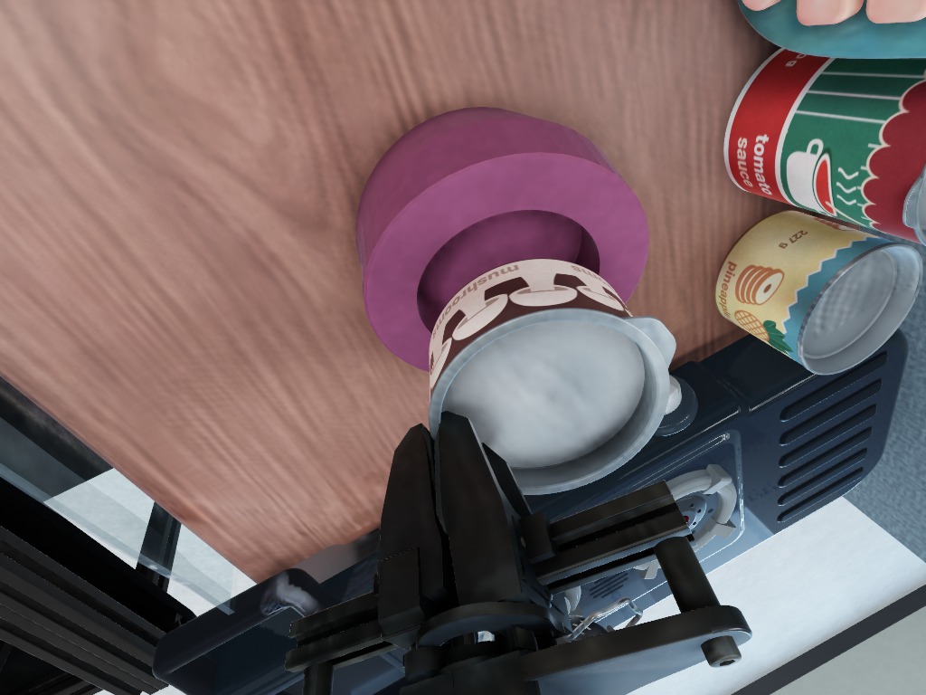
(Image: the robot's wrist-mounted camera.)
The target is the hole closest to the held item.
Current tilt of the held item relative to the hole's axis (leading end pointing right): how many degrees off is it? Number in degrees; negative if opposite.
1
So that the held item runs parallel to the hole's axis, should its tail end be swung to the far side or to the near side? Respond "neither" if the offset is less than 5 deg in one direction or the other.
far side
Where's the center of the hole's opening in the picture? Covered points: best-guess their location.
(509, 291)
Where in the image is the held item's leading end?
(528, 349)
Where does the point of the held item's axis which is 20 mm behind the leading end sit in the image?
(541, 387)
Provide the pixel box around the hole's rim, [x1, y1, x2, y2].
[416, 209, 599, 352]
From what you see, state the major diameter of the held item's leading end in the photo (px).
202
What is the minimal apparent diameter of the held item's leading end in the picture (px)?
161
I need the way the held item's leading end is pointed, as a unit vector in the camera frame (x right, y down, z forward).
[-0.08, -0.56, 0.83]
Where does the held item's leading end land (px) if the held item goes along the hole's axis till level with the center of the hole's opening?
(508, 294)
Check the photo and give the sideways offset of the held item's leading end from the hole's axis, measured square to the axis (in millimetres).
1.6
